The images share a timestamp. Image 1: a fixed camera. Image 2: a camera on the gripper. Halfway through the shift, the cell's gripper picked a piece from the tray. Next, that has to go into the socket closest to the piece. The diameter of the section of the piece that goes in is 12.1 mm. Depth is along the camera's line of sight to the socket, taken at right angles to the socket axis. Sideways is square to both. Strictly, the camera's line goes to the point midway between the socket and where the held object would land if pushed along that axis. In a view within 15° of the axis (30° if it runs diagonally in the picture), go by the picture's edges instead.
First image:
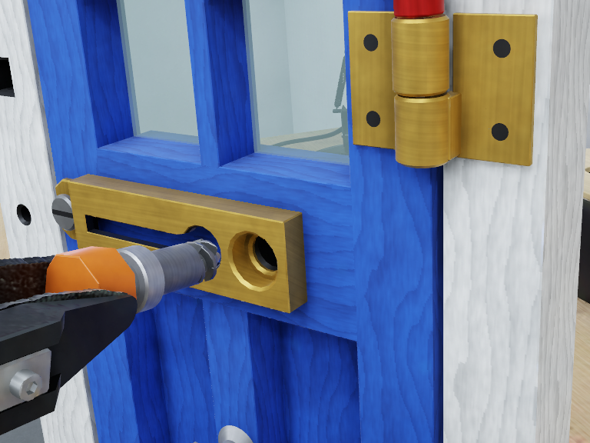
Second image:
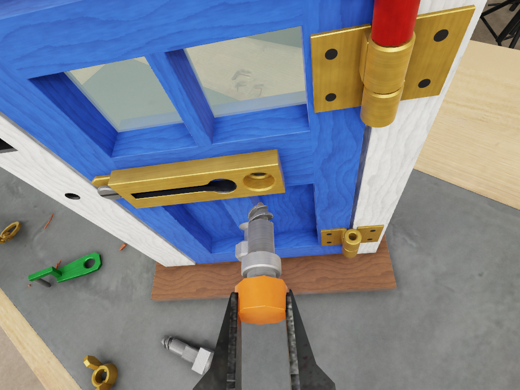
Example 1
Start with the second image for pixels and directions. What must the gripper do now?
Tilt the piece's tail end 10° further from the camera, pivoting on its leading end. Move the piece 9.1 mm further from the camera. Then guide it straight in.
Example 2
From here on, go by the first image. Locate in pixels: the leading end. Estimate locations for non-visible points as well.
(218, 255)
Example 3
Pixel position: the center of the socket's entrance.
(253, 261)
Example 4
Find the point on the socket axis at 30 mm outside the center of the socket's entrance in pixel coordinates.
(187, 297)
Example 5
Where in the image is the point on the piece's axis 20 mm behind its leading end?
(171, 269)
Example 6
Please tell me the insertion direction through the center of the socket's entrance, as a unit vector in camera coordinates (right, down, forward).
[0.58, -0.31, 0.75]
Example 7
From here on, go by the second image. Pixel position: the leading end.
(260, 203)
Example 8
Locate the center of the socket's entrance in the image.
(258, 181)
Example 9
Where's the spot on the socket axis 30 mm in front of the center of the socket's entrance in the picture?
(259, 232)
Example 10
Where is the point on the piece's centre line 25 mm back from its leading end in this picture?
(261, 247)
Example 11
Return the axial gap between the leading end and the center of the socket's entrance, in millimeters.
18.2
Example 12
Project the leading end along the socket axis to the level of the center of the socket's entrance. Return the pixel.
(259, 172)
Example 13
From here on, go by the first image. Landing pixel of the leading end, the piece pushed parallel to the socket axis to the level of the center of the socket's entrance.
(256, 235)
